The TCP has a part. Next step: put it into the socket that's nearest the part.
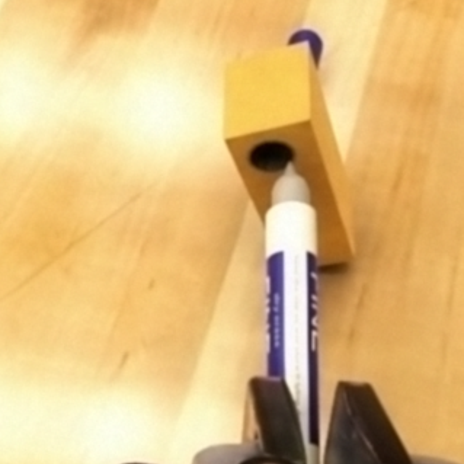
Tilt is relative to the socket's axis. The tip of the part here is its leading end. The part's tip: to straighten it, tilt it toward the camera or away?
Away, by 6°.
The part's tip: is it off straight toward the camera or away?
Toward, by 6°.
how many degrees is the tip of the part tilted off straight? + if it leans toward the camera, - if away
+6°
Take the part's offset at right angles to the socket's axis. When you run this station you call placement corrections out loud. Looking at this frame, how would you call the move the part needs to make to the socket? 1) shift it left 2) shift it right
1
